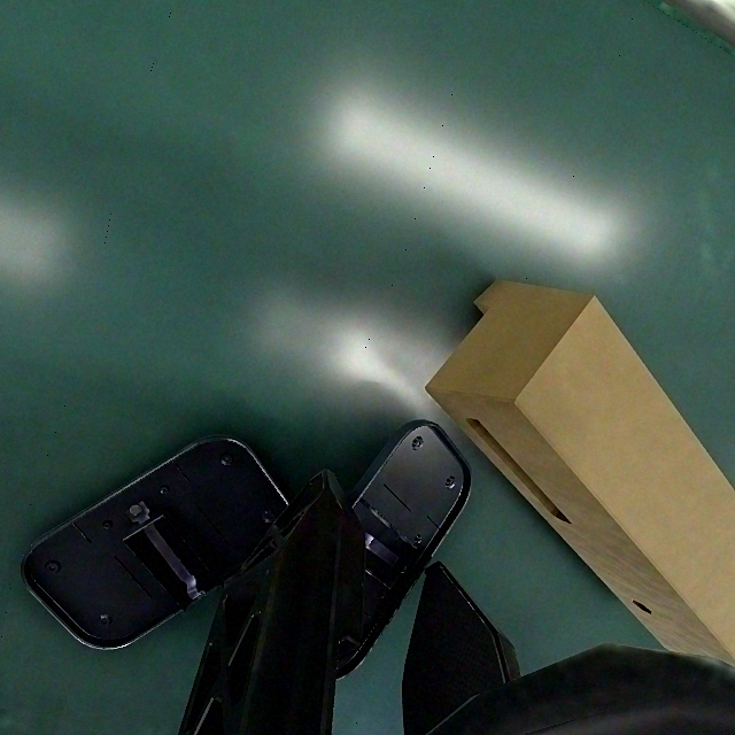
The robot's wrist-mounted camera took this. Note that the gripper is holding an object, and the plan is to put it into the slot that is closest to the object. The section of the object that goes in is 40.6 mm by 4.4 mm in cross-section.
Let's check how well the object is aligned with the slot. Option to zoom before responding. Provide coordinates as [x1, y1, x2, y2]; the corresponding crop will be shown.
[230, 320, 570, 660]
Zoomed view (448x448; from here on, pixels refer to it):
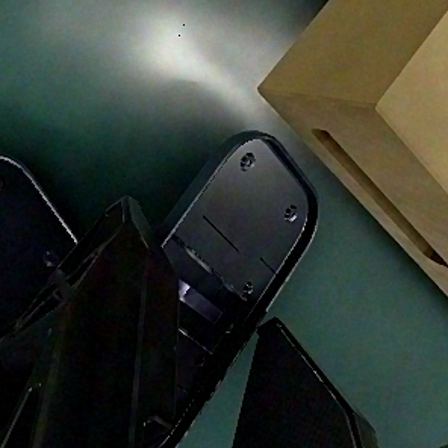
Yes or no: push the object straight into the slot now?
No. Swing the object's tail end 3° to the left, pivoting on its leading end. Roll it 20° anticlockwise, as seen from its tail end. Shift the object 18.6 mm to the right and 8.7 mm toward the viewer. Then guide it straight in.
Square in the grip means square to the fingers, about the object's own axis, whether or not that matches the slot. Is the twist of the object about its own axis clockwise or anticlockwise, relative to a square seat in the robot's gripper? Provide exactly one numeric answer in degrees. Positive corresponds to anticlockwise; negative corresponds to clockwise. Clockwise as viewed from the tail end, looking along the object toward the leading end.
-21
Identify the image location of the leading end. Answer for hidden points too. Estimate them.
(291, 162)
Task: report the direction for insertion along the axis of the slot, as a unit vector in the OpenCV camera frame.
[0.64, -0.73, 0.25]
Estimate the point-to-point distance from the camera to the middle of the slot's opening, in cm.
14.6 cm
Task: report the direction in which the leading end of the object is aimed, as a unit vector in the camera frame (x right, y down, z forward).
[0.59, -0.76, 0.27]
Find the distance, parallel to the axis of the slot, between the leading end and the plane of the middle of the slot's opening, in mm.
2.8 mm
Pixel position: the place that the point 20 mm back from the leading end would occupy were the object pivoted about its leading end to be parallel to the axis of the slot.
(233, 236)
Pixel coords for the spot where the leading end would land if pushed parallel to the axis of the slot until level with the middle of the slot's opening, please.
(299, 152)
